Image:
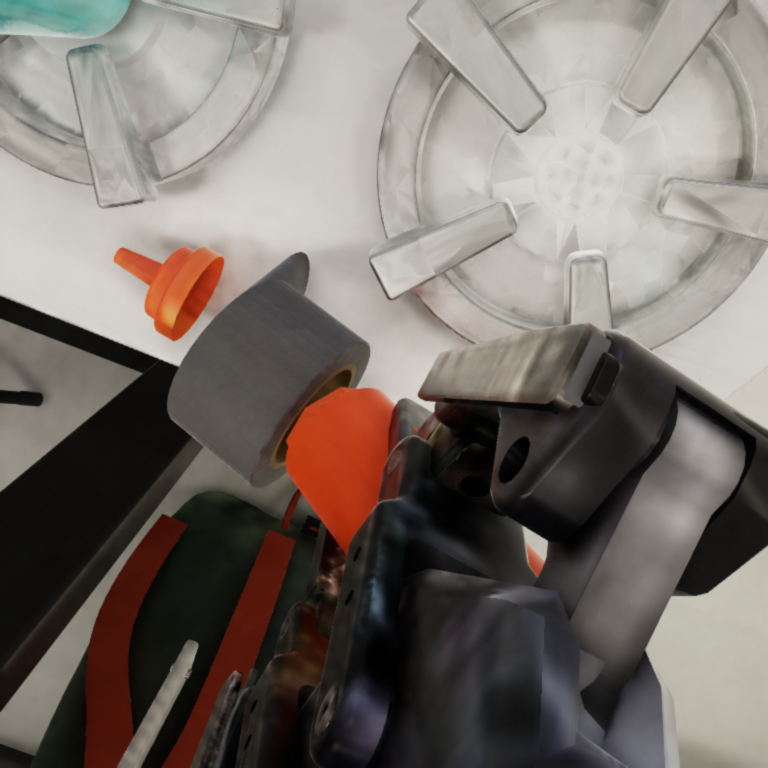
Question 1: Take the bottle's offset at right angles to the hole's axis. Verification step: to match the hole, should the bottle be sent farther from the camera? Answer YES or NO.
YES

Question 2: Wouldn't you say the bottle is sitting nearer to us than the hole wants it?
Yes

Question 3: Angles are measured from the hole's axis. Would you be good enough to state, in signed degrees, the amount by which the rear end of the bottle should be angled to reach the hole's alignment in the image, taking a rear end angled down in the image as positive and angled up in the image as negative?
-11°

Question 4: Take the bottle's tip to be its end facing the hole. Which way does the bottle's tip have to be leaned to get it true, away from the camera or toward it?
Toward

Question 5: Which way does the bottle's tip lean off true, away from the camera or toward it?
Away

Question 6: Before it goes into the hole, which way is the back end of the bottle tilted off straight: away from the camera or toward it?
The back end is tilted 24° toward the camera.

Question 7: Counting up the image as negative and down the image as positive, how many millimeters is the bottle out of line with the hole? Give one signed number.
-0.8 mm
